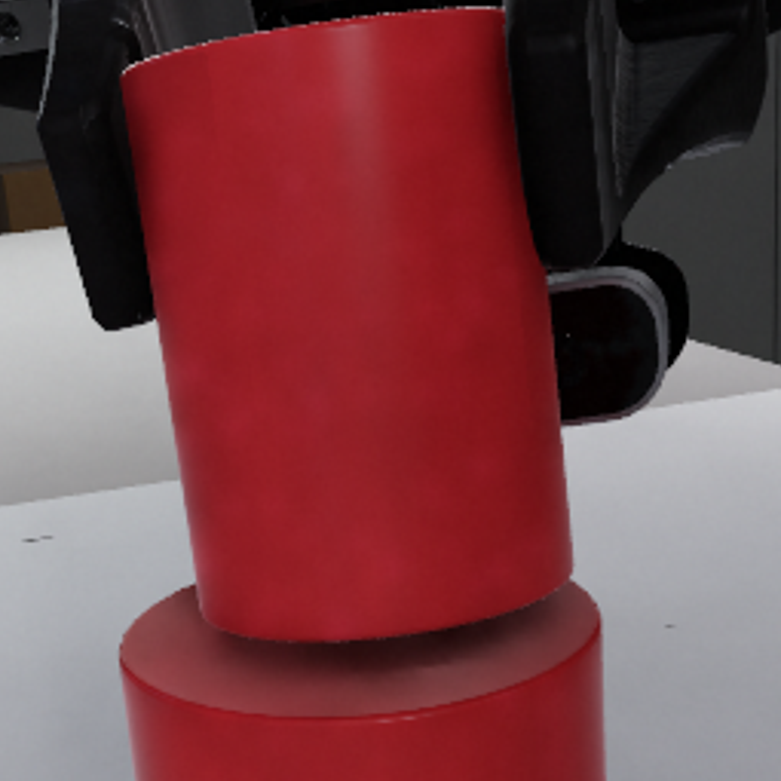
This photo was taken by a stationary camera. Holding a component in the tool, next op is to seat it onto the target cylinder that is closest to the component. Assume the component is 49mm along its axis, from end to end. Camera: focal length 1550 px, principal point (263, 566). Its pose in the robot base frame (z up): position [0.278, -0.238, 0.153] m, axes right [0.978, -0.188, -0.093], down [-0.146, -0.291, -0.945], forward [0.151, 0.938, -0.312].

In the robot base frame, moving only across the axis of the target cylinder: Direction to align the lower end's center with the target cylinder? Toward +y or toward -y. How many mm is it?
-y, 0.5 mm
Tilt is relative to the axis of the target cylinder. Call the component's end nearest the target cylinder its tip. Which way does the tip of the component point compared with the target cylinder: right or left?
Right
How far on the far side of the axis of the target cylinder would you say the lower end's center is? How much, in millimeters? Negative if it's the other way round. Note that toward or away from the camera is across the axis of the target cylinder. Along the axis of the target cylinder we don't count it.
1.2
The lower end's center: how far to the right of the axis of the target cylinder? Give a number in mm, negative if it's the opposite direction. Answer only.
2.9
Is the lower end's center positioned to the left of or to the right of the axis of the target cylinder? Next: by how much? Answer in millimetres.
right, 2.9 mm
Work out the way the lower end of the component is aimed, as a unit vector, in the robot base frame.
[0.02, -0.10, -0.99]
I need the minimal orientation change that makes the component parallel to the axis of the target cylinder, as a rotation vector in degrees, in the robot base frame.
[6, 1, 0]
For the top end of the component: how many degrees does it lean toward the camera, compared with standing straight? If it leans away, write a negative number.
-5°
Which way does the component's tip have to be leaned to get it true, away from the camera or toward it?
Away
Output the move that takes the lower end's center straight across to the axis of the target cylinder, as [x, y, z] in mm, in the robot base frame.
[-3.1, -0.5, 0.0]
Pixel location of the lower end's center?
(385, 588)
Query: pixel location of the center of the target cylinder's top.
(356, 620)
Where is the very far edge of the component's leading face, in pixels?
(381, 547)
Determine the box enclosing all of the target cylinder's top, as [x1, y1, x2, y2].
[120, 545, 602, 720]
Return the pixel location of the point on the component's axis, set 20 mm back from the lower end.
(359, 376)
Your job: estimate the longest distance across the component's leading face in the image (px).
374 px
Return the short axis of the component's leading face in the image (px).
92 px
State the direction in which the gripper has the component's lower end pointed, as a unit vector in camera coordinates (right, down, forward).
[0.14, 0.97, 0.22]
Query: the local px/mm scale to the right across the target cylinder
10.7
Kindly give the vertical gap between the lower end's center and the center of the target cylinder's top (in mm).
2.5 mm
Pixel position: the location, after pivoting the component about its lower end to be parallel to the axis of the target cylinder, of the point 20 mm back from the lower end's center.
(370, 378)
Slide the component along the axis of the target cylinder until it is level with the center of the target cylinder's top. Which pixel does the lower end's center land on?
(387, 613)
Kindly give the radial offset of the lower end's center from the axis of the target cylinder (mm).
3.1 mm
